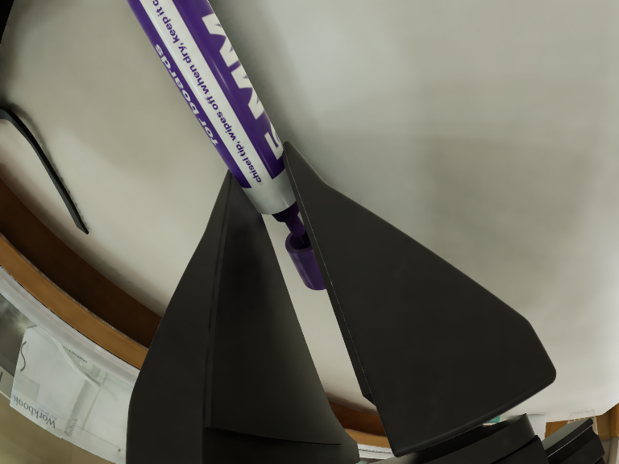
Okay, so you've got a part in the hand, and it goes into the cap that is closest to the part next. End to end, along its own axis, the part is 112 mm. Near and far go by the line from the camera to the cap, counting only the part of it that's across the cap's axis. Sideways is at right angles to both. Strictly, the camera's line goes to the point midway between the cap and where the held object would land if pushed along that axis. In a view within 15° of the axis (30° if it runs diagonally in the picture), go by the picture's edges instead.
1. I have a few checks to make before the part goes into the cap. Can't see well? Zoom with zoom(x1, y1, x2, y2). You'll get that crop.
zoom(250, 140, 390, 280)
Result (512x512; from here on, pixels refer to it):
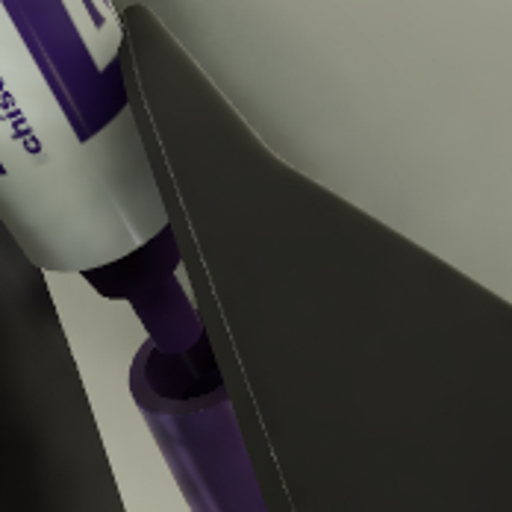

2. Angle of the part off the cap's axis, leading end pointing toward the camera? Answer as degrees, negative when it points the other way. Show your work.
Leading end at [186, 347]
30 mm back along its center line: [48, 108]
If it were straight, that would be at [51, 101]
The difference has a component of 4.0 px toward the camera
At about 5.33 px/mm, that's 4.0 / 5.33 = 0.8 mm
Its tail end leans asin(0.8 / 30) = 2° that way, so its leading end points away from the camera
Answer: -2

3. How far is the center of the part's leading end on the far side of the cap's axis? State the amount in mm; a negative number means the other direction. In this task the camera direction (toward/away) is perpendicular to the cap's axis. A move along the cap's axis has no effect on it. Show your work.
Leading end at [186, 347], cap at [194, 357]
Gap along the axis ≈ 4.6 mm
Pushed straight in, it lands at [202, 377]
Its miss has a component of 21.5 px toward the camera
Scale that way ≈ 6.62 px/mm
Offset = 21.5 / 6.62 = 3.2 mm
Answer: -3.2
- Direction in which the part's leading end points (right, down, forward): [0.35, 0.64, 0.68]
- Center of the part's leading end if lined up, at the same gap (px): [178, 327]
